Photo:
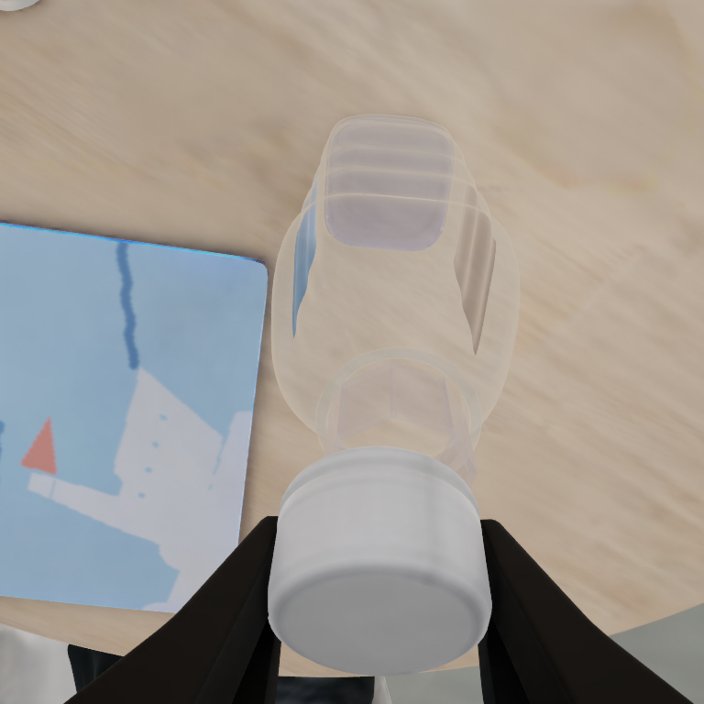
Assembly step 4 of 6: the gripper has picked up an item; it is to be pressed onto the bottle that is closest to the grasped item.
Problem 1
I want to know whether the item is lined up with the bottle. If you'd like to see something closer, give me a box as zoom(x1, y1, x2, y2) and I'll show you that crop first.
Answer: zoom(180, 334, 550, 704)
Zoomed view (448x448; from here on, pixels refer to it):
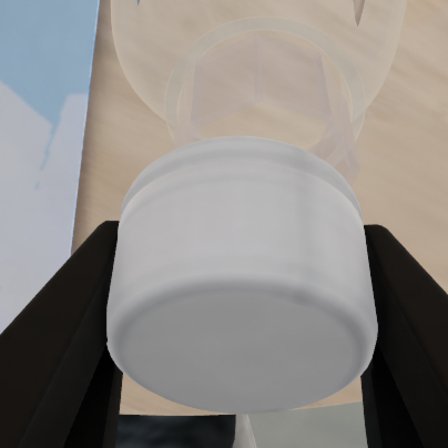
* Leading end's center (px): (240, 207)
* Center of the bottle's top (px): (264, 173)
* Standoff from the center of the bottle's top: 5.4 mm
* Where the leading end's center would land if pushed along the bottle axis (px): (240, 181)
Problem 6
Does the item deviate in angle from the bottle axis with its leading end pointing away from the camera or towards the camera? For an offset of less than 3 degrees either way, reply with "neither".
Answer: Towards
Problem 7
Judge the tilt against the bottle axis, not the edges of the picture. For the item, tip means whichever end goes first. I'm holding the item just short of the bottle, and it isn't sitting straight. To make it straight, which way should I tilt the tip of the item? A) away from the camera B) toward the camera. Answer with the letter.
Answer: A
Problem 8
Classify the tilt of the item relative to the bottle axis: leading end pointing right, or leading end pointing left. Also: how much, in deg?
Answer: Right, 1 degree
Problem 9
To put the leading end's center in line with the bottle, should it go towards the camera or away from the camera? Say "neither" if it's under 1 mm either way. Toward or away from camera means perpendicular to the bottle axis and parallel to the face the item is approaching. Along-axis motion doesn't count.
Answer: Towards
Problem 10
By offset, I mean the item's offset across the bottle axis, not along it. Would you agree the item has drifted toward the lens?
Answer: No
